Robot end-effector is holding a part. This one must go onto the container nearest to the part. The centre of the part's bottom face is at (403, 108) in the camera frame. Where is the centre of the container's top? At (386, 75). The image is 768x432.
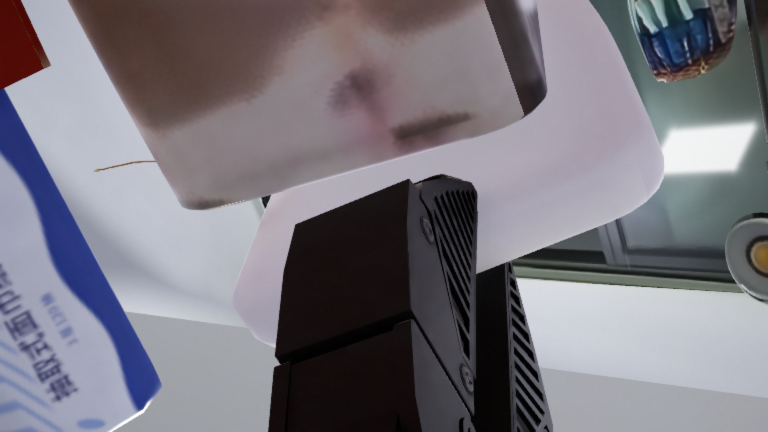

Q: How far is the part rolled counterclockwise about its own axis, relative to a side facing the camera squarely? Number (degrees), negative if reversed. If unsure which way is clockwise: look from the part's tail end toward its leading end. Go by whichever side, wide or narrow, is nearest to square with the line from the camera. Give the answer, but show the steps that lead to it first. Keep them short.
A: Across its leading end, its midline runs from (274, 167) to (545, 43)
Square to the camera, that would run from (271, 180) to (538, 34)
So it's rolled about 13° counterclockwise
=> 13
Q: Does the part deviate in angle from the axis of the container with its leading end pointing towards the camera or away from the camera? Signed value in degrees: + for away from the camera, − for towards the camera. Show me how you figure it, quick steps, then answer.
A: Leading end at (403, 108)
20 mm back along its center line: (429, 158)
If it were straight, that would be at (422, 161)
The difference has a component of 0.2 px away from the camera
At about 1.12 px/mm, that's 0.2 / 1.12 = 0.2 mm
Its tail end leans asin(0.2 / 20) = 1° that way, so its leading end points towards the camera
=> -1
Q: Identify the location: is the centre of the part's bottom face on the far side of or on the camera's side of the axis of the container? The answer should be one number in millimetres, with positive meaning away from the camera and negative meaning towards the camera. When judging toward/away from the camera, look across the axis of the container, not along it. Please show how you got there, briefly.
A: Leading end at (403, 108), container at (386, 75)
Gap along the axis ≈ 10.1 mm
Pushed straight on, it lands at (392, 79)
Its miss has a component of 6.0 px towards the camera
Scale that way ≈ 0.85 px/mm
Offset = 6.0 / 0.85 = 7.1 mm
=> -7.1
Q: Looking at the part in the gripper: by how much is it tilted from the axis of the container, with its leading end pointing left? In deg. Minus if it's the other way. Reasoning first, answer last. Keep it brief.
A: Leading end at (403, 108)
20 mm back along its center line: (429, 158)
If it were straight, that would be at (422, 161)
The difference has a component of 8.3 px right
At about 2.99 px/mm, that's 8.3 / 2.99 = 2.8 mm
Its tail end leans asin(2.8 / 20) = 8° that way, so its leading end points left
=> 8
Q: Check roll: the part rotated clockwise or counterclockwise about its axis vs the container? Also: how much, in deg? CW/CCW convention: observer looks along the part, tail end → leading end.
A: 3 deg clockwise
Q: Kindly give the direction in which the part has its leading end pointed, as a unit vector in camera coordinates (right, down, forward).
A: [-0.46, -0.79, -0.41]
